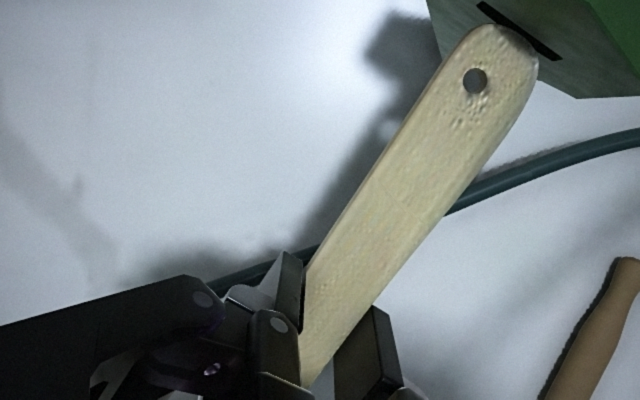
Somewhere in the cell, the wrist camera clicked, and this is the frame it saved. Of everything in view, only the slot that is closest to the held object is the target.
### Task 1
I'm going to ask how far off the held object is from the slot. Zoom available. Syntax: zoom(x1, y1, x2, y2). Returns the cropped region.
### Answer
zoom(280, 0, 630, 350)
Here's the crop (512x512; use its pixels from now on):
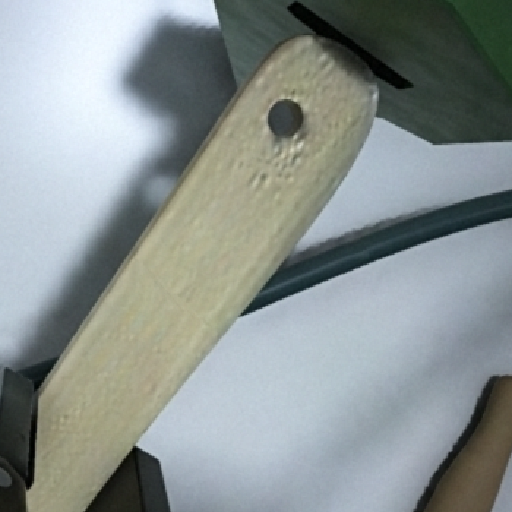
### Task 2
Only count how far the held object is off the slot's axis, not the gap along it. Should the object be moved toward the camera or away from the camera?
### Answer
away from the camera
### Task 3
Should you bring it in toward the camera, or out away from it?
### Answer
Out away from it
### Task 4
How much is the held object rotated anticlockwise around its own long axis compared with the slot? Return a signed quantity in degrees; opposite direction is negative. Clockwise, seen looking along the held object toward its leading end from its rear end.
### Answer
-5
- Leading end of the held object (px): [346, 51]
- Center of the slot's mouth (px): [348, 47]
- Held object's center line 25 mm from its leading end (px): [272, 157]
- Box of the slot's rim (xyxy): [286, 1, 413, 89]
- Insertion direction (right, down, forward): [0.55, -0.82, -0.14]
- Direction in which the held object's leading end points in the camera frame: [0.55, -0.82, -0.13]
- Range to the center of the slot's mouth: 17.3 cm
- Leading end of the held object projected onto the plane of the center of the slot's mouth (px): [353, 41]
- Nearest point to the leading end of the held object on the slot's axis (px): [341, 56]
